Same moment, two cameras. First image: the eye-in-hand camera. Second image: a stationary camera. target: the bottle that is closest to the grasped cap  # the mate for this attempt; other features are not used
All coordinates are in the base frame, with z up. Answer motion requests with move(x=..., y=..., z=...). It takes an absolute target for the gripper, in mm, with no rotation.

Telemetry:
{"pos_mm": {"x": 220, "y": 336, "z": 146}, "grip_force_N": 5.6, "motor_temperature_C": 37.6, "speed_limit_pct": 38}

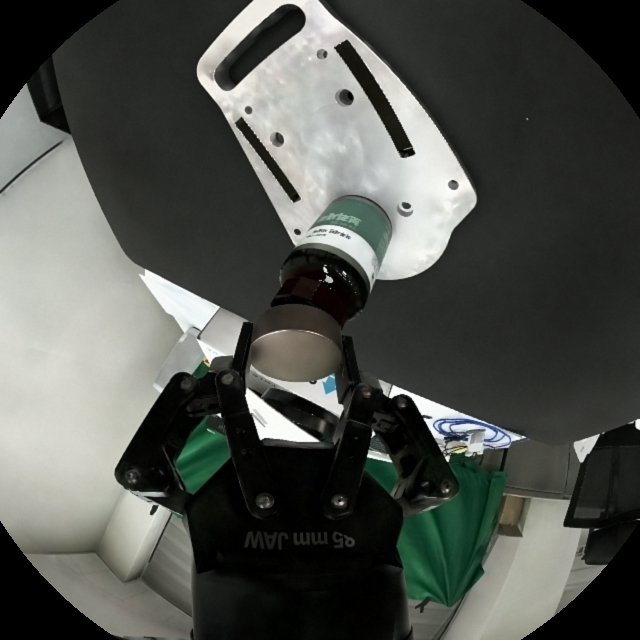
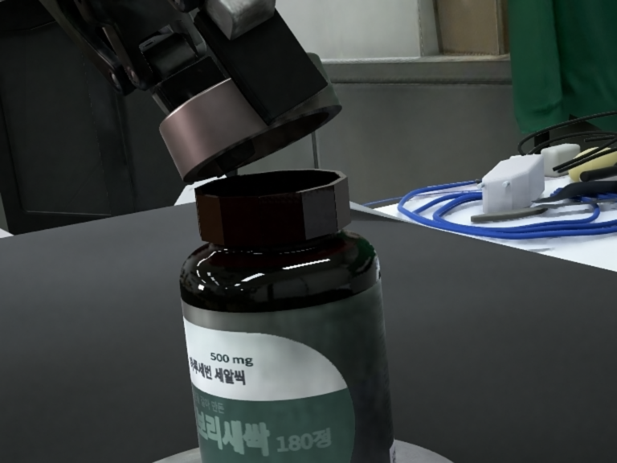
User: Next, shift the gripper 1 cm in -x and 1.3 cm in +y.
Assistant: move(x=210, y=349, z=146)
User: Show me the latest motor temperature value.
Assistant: 37.6 C
